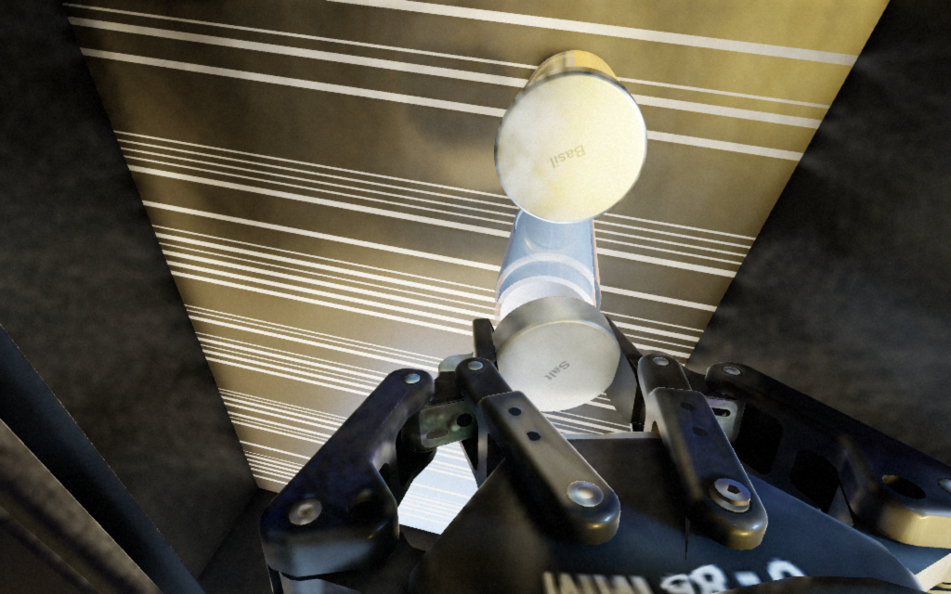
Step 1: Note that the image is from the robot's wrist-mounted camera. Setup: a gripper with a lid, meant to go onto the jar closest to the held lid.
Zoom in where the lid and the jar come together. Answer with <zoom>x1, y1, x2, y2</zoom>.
<zoom>450, 190, 680, 420</zoom>
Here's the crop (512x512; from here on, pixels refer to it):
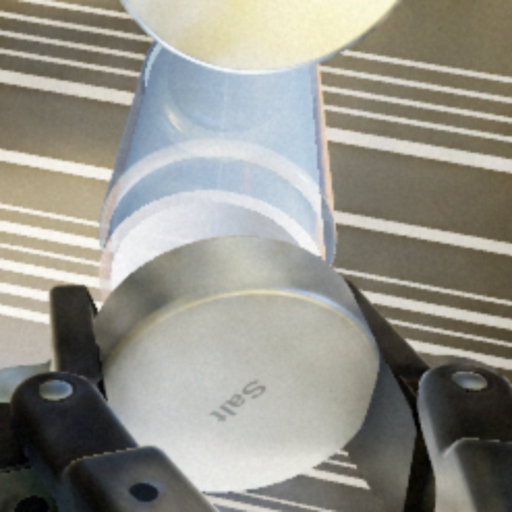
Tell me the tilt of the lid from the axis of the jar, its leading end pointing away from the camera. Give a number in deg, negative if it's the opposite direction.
-0.6
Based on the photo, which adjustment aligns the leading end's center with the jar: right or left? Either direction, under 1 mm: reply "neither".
left
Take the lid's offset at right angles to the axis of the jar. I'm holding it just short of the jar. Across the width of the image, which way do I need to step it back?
To the left.
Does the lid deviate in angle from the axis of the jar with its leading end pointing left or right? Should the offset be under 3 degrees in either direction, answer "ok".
left
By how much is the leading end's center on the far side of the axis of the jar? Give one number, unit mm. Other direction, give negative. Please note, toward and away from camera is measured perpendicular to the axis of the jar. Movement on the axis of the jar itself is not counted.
2.9
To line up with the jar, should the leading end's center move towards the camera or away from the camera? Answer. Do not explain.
towards
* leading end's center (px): (221, 343)
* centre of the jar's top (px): (213, 249)
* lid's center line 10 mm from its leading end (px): (234, 386)
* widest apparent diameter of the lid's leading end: 272 px
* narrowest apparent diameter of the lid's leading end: 198 px
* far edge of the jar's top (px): (207, 336)
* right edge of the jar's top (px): (332, 258)
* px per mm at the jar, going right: 5.5
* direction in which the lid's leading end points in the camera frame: [-0.04, -0.57, 0.82]
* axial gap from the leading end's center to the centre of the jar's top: 22.7 mm
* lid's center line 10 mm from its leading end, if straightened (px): (219, 385)
